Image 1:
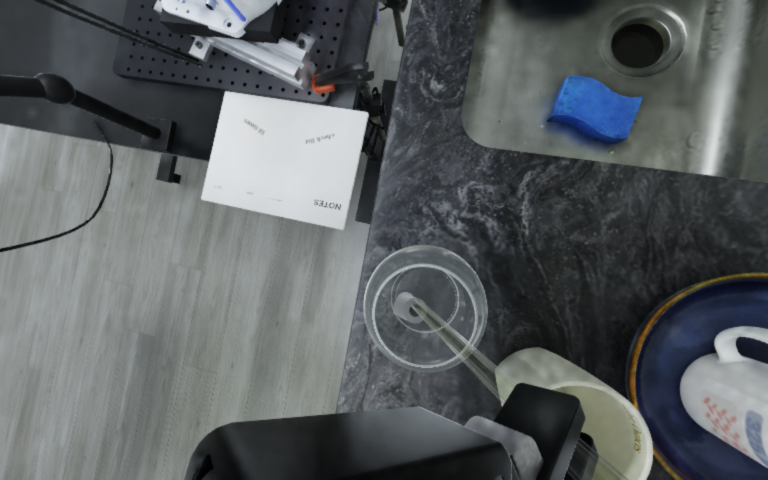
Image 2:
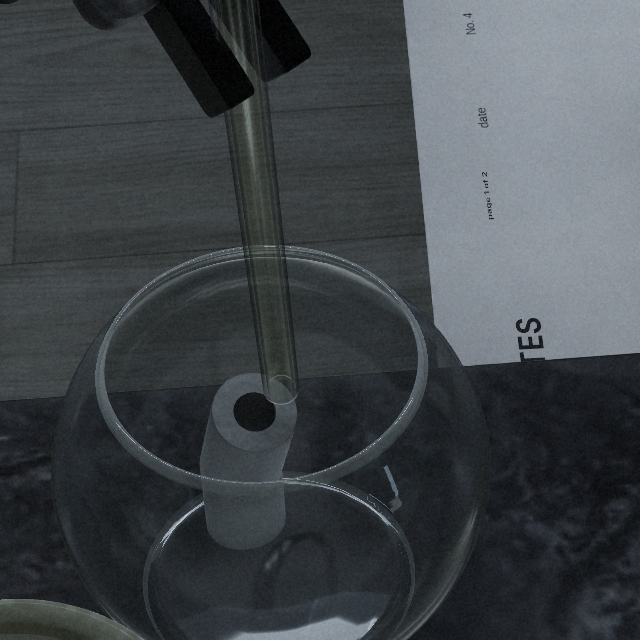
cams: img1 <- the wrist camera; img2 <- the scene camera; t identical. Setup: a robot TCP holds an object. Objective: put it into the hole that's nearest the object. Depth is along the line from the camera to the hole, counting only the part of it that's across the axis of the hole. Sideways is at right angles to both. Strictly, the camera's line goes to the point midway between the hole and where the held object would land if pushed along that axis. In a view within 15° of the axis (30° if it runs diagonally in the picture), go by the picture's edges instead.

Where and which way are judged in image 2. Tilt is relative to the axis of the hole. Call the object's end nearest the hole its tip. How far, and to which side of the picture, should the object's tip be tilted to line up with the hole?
9° to the left
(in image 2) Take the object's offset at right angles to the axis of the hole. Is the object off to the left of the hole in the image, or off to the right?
It's off to the right.
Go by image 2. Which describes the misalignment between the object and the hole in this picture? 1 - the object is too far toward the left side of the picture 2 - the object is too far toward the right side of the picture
2
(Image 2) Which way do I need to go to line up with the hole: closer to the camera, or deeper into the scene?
Closer to the camera.
